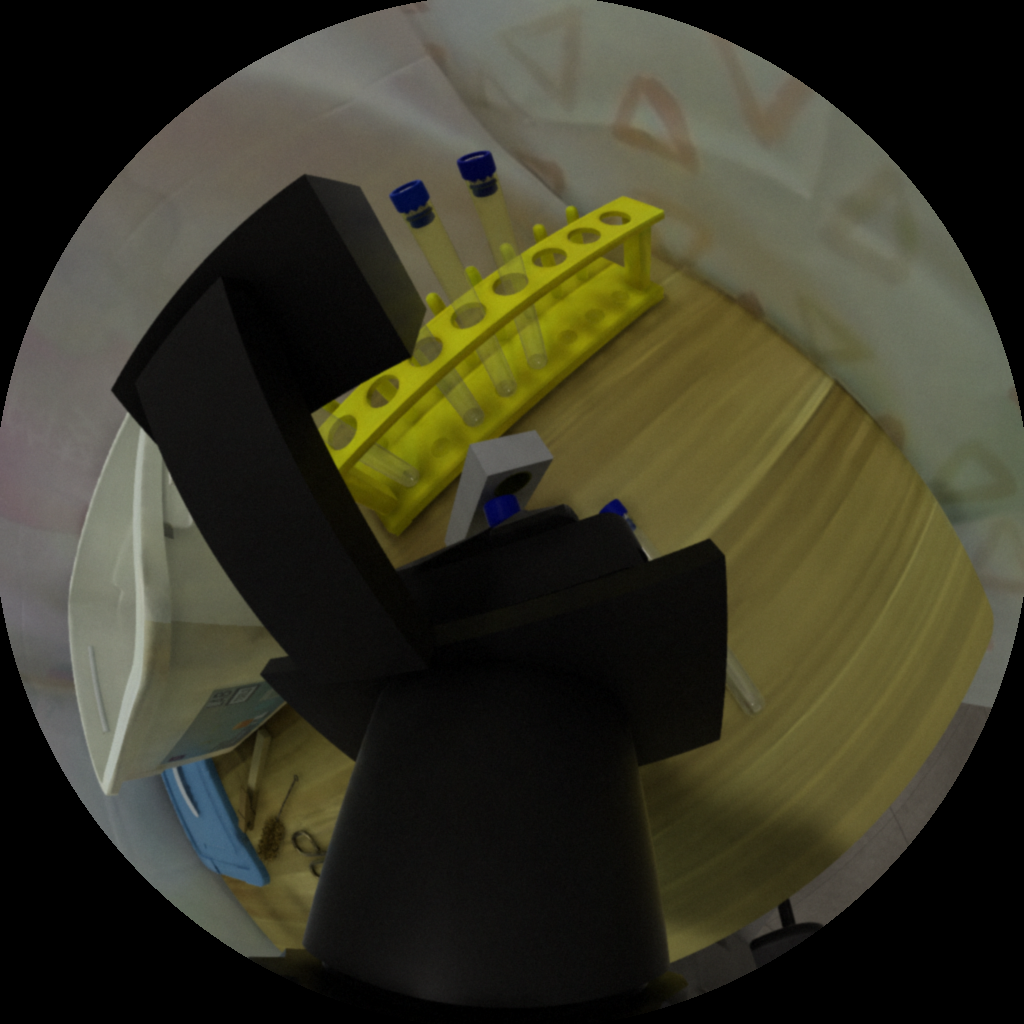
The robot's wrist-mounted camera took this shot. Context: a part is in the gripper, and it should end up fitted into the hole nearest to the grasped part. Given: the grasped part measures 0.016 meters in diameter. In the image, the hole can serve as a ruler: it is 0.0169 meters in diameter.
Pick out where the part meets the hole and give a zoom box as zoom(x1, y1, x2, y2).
zoom(440, 430, 570, 560)
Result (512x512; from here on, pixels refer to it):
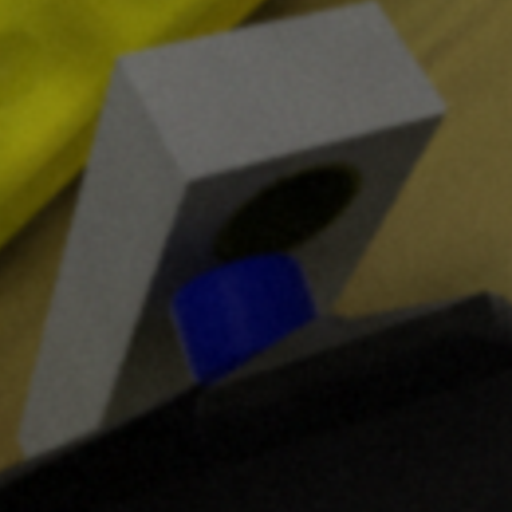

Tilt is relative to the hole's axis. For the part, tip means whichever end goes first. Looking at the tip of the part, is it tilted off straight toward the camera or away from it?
Toward

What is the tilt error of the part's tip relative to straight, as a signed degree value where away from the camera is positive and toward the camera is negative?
-6°

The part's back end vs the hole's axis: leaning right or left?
Left

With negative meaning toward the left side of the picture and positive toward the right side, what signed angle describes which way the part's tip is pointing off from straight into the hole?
+10°

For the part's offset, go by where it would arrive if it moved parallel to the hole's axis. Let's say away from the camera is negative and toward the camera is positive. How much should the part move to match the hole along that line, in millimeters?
+2.5 mm

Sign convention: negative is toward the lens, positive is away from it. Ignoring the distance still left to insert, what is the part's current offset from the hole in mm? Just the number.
2.5

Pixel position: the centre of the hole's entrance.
x=288, y=215

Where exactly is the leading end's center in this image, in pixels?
x=235, y=281

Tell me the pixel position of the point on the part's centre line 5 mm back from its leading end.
x=248, y=321

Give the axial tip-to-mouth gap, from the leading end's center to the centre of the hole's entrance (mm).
2.8

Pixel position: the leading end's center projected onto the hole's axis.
x=299, y=235

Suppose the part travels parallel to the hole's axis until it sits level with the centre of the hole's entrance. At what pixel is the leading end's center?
x=224, y=262
